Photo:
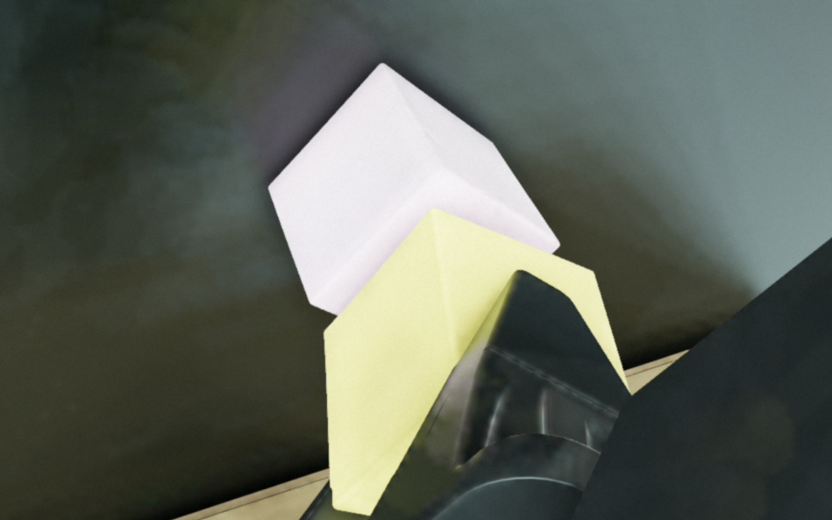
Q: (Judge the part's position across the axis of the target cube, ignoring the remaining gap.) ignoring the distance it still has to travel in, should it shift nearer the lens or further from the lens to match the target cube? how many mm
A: further from the lens, 1.9 mm
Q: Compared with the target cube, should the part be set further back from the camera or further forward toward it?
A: Further back
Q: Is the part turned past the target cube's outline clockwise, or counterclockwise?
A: counterclockwise
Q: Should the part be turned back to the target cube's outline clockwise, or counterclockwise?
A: clockwise
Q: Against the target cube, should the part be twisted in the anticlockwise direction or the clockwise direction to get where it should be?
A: clockwise
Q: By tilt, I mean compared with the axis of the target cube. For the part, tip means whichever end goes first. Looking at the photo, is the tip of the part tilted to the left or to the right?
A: To the right.
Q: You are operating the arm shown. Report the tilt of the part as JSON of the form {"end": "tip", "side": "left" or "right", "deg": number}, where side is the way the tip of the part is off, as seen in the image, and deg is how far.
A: {"end": "tip", "side": "right", "deg": 13.5}
